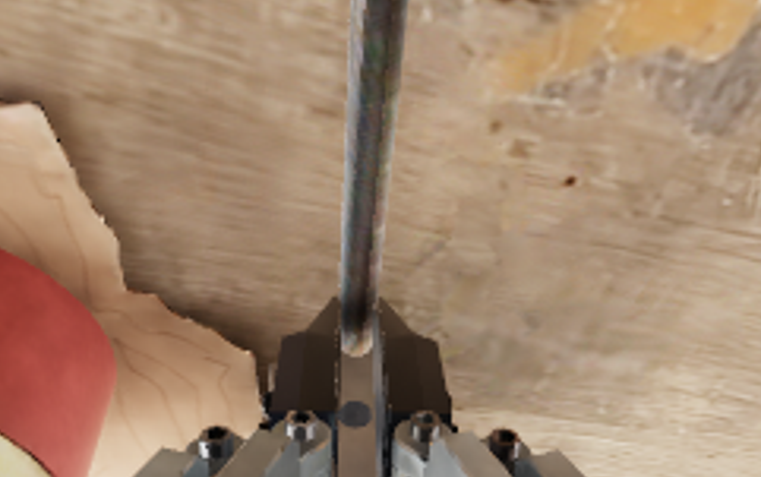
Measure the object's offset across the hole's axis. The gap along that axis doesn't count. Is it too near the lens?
Yes

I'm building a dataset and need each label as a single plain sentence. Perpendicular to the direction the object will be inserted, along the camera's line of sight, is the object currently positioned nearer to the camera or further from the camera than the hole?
It is positioned nearer to the camera.

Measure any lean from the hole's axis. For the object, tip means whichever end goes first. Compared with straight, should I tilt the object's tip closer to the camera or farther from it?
Closer to the camera.

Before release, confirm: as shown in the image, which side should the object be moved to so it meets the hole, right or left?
Right
